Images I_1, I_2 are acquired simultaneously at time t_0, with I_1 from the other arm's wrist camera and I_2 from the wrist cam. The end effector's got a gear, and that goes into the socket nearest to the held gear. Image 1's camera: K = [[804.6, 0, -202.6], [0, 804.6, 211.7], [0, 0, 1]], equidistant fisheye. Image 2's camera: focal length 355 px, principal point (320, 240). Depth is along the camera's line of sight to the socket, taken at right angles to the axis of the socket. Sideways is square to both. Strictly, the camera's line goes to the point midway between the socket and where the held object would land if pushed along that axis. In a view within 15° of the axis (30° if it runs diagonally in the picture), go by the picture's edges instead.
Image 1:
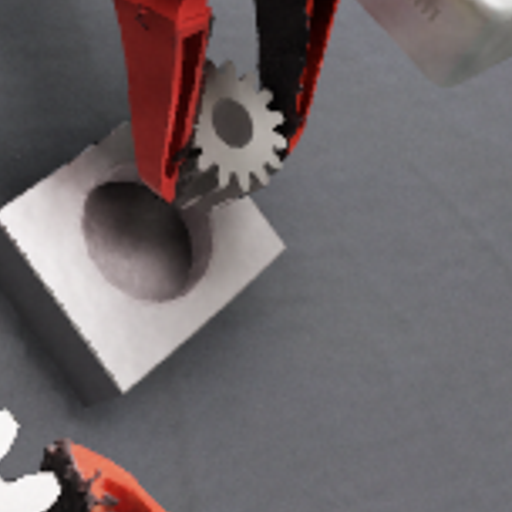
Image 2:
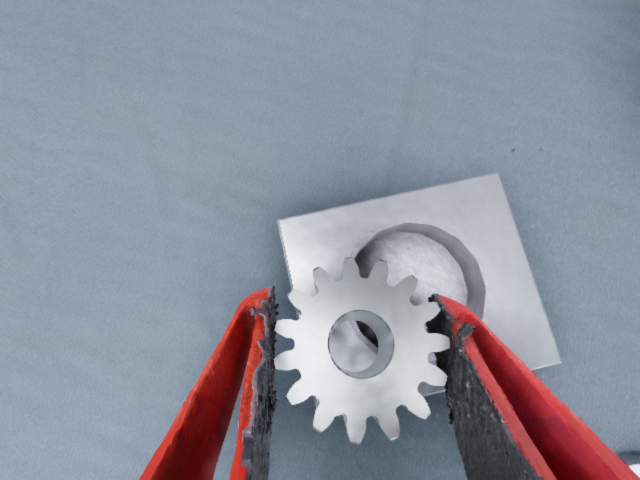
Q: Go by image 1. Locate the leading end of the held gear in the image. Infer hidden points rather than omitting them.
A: (191, 149)

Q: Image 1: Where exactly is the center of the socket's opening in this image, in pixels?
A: (149, 230)

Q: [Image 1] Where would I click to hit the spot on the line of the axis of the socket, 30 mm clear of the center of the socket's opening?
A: (190, 196)

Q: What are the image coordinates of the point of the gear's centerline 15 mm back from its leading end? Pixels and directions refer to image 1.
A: (215, 134)

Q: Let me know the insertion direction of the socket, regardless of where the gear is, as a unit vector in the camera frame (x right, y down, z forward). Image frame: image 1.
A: [-0.01, 0.35, 0.94]

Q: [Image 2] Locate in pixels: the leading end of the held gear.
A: (353, 345)

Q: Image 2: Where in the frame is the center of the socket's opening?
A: (416, 290)

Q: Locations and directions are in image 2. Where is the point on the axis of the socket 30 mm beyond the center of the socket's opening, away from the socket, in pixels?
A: (447, 284)

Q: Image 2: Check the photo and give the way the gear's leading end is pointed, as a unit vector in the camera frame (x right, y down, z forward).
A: [0.02, 0.30, 0.95]

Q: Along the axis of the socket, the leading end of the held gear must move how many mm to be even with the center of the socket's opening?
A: 10.2 mm

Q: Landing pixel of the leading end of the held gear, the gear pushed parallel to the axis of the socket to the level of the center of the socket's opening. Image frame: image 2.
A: (350, 342)

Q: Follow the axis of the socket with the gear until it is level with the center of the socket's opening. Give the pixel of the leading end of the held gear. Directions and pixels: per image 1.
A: (178, 162)

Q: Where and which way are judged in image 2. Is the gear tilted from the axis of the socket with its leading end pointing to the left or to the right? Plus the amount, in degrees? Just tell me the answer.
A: Right, 1°

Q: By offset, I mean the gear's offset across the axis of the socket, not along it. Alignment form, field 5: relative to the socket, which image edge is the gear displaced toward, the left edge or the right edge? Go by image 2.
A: Left edge

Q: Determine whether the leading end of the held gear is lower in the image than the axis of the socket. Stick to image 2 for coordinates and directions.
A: Yes

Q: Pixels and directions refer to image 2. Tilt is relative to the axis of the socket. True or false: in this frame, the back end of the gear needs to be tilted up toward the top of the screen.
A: False

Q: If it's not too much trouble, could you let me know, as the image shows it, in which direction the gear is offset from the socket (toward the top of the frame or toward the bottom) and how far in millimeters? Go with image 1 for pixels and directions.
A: Toward the top of the frame, 10.3 mm

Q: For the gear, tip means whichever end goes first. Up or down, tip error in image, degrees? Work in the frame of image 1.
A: Up 7°

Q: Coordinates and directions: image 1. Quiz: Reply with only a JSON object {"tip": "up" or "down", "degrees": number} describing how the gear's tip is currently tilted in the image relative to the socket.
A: {"tip": "up", "degrees": 7}
